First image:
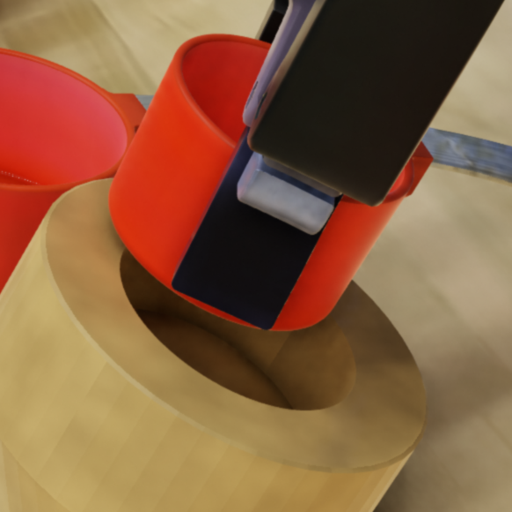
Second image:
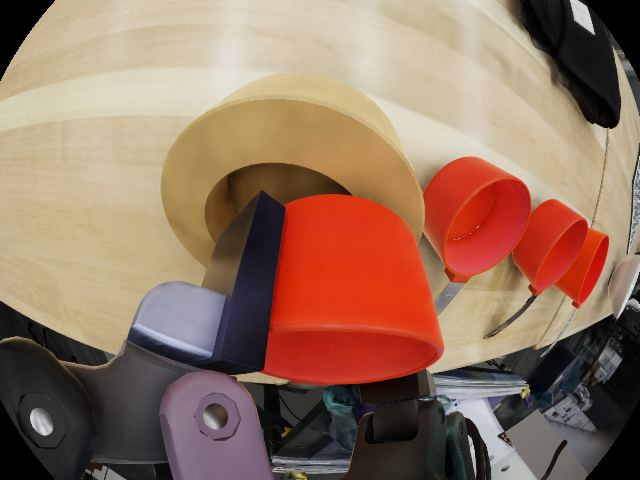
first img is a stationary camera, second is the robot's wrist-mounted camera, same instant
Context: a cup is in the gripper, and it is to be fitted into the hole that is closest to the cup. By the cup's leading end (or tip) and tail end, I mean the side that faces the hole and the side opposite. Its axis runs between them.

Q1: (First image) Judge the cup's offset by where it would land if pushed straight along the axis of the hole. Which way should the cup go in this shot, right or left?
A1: It should go right.
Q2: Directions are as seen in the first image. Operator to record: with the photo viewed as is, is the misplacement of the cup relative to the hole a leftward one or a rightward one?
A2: Leftward
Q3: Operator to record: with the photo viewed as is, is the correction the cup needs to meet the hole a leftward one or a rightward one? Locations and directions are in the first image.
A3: Rightward
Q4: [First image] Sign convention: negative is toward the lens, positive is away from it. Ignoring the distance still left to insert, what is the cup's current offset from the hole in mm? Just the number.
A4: 13
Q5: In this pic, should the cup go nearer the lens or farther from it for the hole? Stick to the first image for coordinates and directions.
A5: Nearer
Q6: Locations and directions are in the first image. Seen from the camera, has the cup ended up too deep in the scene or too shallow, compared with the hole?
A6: Too deep
